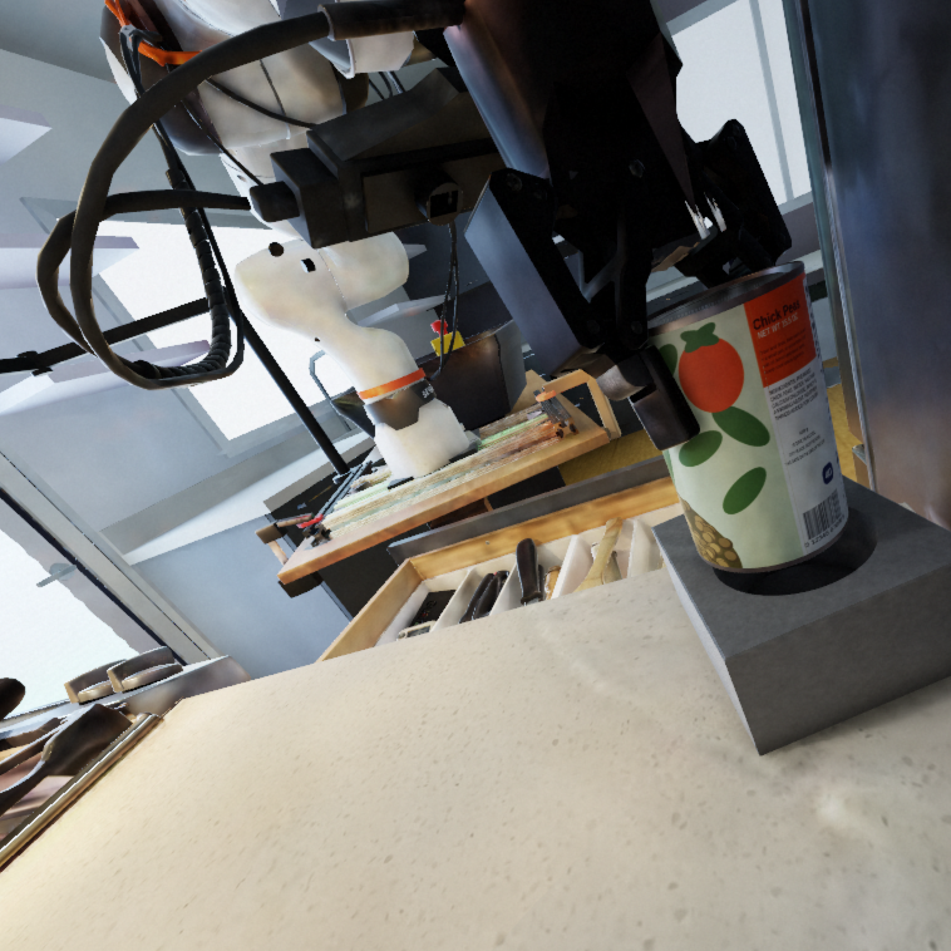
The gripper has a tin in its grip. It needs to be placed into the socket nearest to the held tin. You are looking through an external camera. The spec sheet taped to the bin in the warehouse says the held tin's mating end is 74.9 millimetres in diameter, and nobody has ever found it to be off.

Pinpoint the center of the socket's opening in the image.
(789, 544)
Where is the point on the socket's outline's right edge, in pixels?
(874, 524)
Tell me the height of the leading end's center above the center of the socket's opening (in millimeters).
2.9
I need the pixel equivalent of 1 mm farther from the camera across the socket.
1.1
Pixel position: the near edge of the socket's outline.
(803, 592)
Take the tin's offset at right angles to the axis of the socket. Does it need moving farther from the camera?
No.
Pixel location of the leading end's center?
(768, 528)
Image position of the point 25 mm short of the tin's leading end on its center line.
(757, 485)
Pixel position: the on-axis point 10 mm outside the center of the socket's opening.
(785, 527)
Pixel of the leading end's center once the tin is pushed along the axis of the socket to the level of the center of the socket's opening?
(770, 533)
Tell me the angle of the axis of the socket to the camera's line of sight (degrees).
58
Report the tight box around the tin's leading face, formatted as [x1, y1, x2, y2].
[697, 491, 848, 573]
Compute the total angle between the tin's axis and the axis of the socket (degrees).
0
